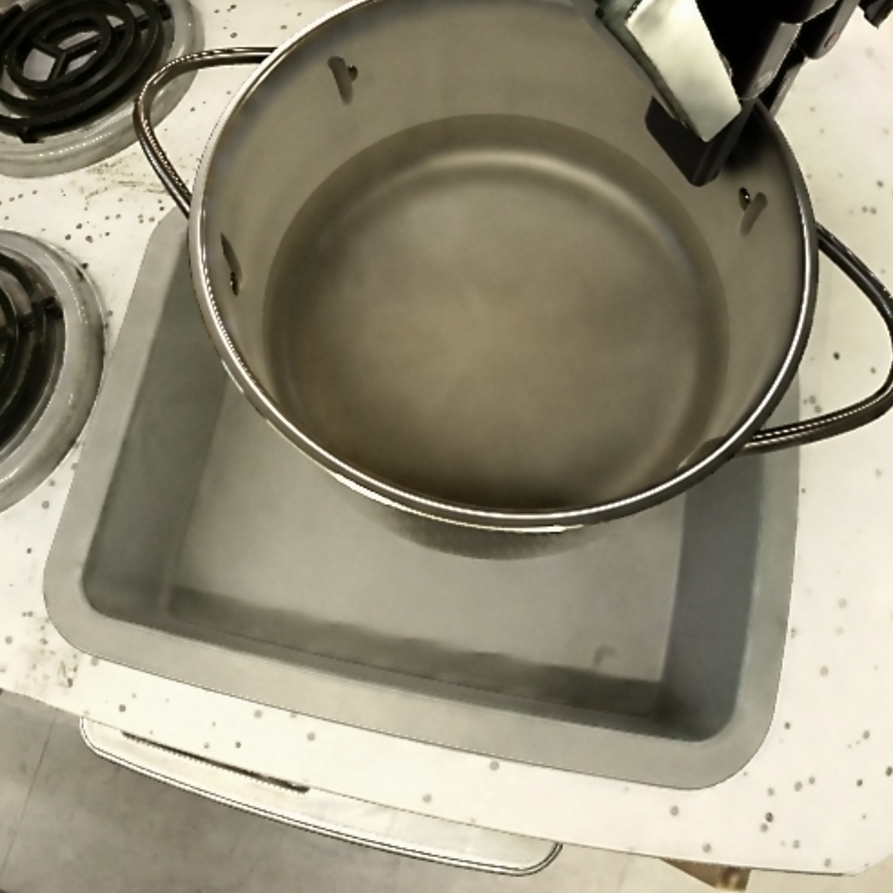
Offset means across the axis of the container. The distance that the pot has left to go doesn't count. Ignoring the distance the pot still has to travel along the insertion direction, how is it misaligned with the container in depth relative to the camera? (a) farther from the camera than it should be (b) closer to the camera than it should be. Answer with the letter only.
a

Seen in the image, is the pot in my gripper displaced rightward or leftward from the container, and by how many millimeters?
Rightward, 11.0 mm

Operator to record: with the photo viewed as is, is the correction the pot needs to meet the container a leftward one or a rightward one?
Leftward
